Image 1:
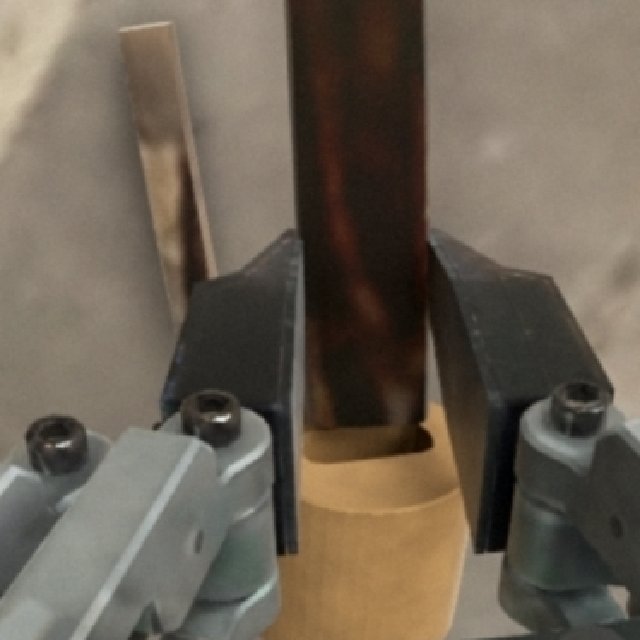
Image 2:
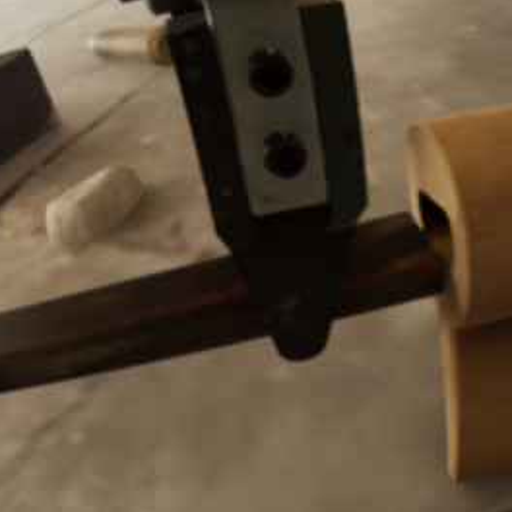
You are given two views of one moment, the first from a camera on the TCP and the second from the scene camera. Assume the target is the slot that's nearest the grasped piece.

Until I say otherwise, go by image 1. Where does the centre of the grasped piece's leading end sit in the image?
(367, 414)
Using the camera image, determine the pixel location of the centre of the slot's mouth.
(366, 442)
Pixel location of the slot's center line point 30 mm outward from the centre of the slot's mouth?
(380, 268)
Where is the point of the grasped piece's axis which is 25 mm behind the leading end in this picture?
(364, 274)
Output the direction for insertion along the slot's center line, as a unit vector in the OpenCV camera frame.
[-0.04, 0.98, 0.18]
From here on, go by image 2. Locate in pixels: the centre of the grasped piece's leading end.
(424, 250)
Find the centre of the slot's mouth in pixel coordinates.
(435, 225)
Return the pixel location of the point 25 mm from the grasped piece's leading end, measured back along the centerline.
(295, 281)
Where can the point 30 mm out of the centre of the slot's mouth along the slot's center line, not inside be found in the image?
(275, 259)
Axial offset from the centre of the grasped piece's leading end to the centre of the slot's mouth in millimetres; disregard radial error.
2.3 mm
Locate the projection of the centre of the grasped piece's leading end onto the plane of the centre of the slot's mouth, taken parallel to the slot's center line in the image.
(436, 247)
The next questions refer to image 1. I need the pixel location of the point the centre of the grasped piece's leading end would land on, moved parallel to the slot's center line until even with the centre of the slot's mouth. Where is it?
(366, 426)
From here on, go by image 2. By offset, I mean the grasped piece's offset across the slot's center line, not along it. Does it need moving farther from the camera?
No.
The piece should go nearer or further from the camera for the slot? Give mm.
Nearer, 2.9 mm.
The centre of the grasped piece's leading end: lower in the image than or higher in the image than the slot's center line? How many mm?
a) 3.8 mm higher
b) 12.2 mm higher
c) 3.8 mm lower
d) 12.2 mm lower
c
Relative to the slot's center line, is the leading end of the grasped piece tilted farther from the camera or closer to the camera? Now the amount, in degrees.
5 degrees farther
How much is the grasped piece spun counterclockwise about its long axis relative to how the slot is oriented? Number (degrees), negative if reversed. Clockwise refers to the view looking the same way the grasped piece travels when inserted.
-15
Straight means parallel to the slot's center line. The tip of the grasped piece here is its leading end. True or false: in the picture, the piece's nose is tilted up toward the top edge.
True
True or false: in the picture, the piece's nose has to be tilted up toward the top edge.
False
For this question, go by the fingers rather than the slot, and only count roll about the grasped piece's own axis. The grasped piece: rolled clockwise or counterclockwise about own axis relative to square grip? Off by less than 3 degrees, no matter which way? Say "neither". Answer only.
neither
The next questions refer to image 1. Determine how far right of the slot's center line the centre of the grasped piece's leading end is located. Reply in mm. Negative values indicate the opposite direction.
-0.2
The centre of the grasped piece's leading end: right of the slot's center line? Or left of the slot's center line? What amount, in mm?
0.2 mm left
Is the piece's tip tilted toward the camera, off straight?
No.
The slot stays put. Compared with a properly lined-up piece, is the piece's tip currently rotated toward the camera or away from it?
The tip is rotated 2° away from the camera.
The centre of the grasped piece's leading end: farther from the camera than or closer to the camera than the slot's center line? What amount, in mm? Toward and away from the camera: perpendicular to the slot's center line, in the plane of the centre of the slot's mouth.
4.8 mm farther
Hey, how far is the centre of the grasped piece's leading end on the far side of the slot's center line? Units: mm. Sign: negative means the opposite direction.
4.8
